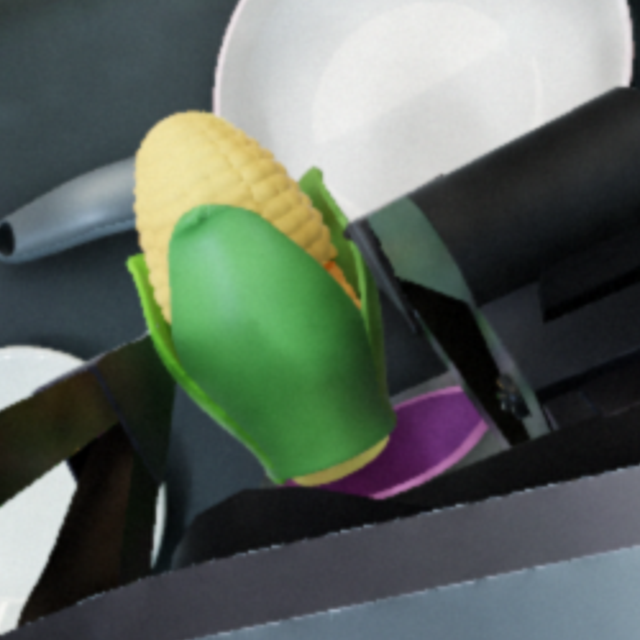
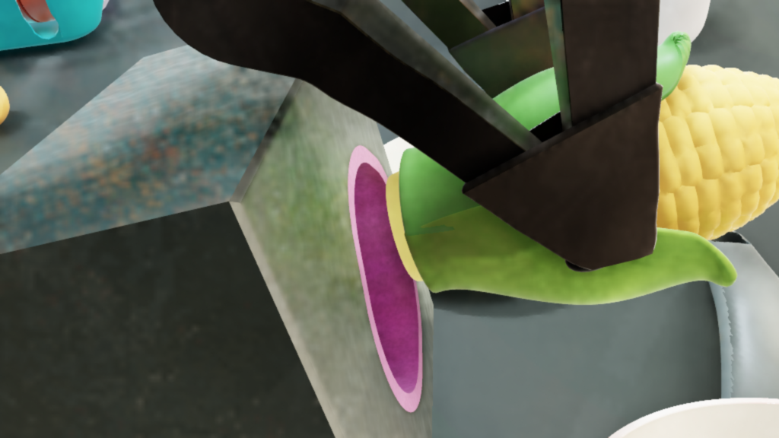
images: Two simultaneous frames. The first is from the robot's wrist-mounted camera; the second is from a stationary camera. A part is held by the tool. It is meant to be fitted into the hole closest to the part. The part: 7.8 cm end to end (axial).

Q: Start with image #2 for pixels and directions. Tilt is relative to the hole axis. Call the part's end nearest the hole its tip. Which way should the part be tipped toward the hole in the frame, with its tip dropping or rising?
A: rising
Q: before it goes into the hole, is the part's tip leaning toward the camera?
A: no
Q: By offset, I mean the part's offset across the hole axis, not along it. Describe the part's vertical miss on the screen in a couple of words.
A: Too far up
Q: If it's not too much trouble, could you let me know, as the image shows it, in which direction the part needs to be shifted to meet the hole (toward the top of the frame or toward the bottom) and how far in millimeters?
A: Toward the bottom of the frame, 8.6 mm
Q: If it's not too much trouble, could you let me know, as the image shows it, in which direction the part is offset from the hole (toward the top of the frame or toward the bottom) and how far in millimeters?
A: Toward the top of the frame, 8.6 mm
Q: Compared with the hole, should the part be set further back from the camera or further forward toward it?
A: Further forward
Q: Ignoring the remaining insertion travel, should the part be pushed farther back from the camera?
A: No.
